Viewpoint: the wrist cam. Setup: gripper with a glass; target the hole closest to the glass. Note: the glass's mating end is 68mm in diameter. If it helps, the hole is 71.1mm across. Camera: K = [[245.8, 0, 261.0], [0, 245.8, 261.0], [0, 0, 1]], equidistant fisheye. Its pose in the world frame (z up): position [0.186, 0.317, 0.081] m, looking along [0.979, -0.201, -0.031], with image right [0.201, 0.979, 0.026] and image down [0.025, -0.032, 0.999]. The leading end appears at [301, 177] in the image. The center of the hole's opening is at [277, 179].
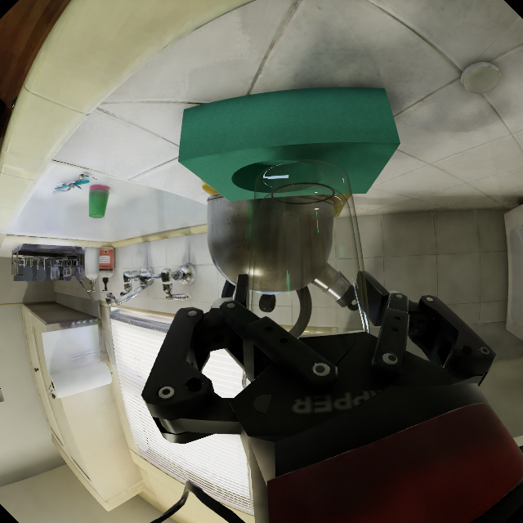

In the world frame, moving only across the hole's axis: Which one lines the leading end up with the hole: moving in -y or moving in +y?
-y
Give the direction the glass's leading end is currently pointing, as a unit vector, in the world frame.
[0.03, 0.00, -1.00]
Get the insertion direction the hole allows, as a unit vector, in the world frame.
[0.00, 0.00, -1.00]
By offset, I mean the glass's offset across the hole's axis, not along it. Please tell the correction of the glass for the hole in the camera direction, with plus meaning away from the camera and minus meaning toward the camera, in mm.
+22 mm
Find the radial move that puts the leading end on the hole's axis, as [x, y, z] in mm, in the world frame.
[20.1, -19.3, 0.0]
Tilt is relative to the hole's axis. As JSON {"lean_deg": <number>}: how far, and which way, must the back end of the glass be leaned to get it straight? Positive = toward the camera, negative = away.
{"lean_deg": -2}
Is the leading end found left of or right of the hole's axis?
Right
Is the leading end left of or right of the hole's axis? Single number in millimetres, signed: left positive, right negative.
-18
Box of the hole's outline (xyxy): [231, 160, 323, 192]
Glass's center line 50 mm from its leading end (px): [305, 250]
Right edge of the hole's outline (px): [322, 177]
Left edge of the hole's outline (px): [232, 182]
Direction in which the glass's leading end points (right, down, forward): [-0.02, -1.00, 0.06]
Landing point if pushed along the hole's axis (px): [300, 167]
